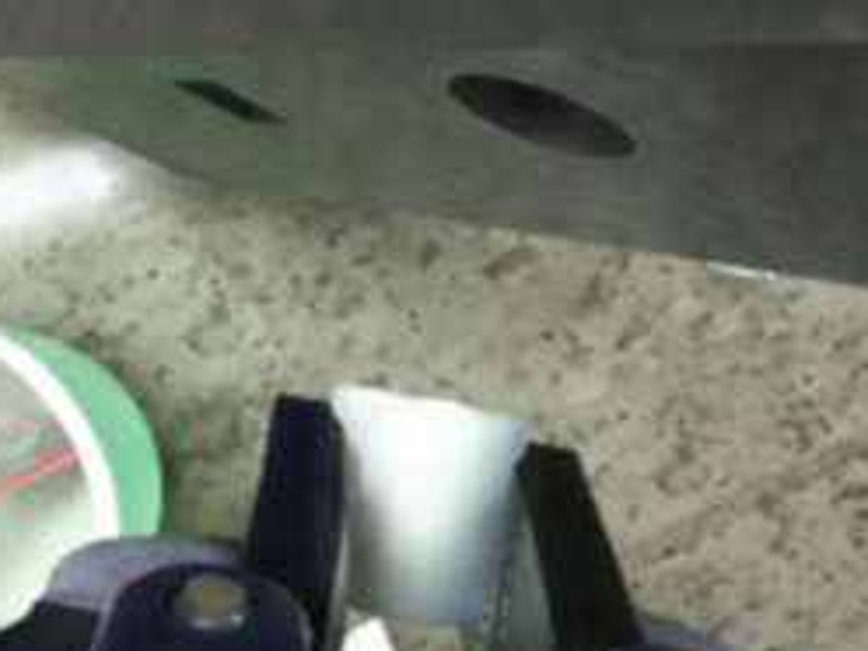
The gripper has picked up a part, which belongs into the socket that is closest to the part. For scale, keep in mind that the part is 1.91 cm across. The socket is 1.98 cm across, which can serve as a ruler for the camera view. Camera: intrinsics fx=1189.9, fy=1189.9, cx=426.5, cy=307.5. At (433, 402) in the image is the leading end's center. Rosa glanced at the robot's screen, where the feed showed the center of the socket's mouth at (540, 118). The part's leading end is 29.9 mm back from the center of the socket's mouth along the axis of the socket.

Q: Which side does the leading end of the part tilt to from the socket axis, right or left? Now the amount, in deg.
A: 10° left

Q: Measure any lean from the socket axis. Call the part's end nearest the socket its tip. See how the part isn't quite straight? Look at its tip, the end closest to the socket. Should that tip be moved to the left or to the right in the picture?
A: Right

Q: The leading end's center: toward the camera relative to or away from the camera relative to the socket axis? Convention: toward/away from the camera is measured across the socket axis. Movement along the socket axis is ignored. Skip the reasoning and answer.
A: toward

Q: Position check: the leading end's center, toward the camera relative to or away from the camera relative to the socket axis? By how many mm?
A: 2.6 mm toward
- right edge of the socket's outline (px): (635, 153)
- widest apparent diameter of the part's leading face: 201 px
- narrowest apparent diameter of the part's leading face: 6 px
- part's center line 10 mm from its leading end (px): (414, 508)
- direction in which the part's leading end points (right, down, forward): [0.18, -0.98, 0.11]
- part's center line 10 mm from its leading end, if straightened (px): (395, 503)
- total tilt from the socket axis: 10°
